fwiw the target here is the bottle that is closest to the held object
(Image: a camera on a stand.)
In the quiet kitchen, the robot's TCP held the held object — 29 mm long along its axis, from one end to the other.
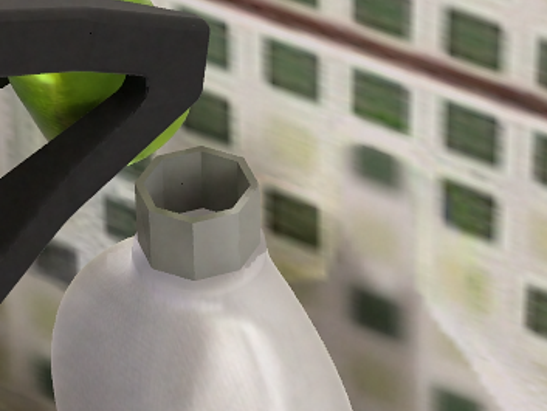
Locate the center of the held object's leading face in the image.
[121, 108]

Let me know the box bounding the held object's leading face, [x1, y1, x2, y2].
[47, 45, 195, 172]

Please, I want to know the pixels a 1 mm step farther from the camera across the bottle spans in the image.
3.7

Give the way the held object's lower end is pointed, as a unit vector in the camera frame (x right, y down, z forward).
[0.27, 0.62, 0.74]

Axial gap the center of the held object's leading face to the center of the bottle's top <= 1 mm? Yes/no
no

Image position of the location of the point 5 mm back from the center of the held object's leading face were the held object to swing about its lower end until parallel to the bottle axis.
[119, 84]

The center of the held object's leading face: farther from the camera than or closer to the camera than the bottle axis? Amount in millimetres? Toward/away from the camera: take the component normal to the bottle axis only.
closer, 3.9 mm

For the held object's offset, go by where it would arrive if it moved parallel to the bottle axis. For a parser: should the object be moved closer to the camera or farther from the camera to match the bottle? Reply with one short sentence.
It should be moved farther from the camera.

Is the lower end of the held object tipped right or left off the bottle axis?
right

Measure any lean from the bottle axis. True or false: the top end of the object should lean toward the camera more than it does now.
False

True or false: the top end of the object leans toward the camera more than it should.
True

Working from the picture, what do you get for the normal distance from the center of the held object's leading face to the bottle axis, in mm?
12.9 mm
